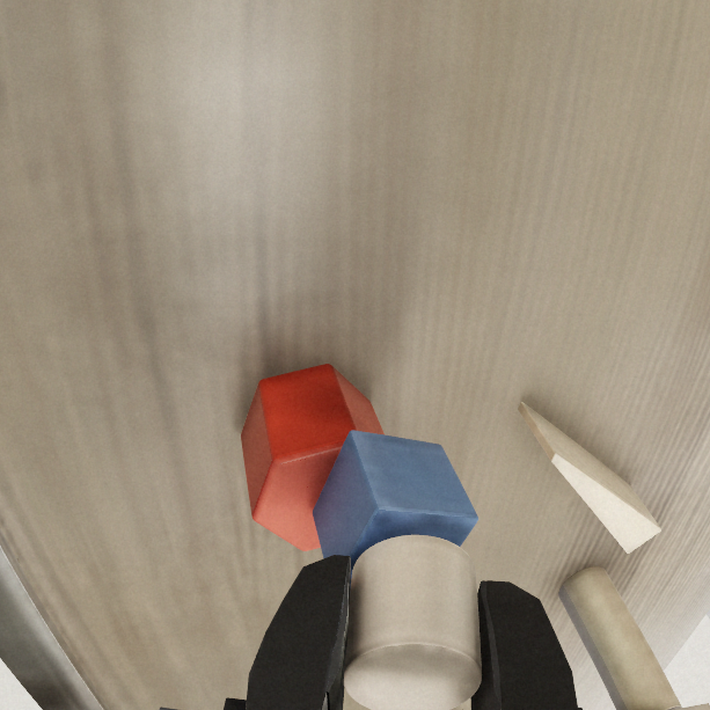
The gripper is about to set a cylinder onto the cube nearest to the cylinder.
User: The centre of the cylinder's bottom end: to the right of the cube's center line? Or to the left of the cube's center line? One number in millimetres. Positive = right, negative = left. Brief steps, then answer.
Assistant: Leading end at (414, 578), cube at (405, 557)
Gap along the axis ≈ 6.6 mm
Pushed straight on, it lands at (406, 557)
Its miss has a component of 1.2 px right
Scale that way ≈ 4.1 px/mm
Offset = 1.2 / 4.1 = 0.3 mm
Answer: 0.3

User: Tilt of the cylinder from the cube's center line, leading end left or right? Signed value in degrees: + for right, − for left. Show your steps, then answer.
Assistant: Leading end at (414, 578)
20 mm back along its center line: (413, 647)
If it were straight, that would be at (440, 647)
The difference has a component of 24.7 px left
At about 4.61 px/mm, that's 24.7 / 4.61 = 5.4 mm
Its tail end leans asin(5.4 / 20) = 16° that way, so its leading end points right
Answer: 16

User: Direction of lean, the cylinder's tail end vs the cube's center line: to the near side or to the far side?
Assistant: near side

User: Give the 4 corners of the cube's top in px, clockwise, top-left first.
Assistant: (378, 506), (482, 519), (426, 598), (330, 594)

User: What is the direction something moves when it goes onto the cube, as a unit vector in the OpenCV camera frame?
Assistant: [-0.26, -0.68, 0.69]

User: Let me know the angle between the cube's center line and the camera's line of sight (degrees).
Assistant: 53

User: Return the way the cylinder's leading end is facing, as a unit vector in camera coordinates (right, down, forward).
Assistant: [0.03, -0.65, 0.76]
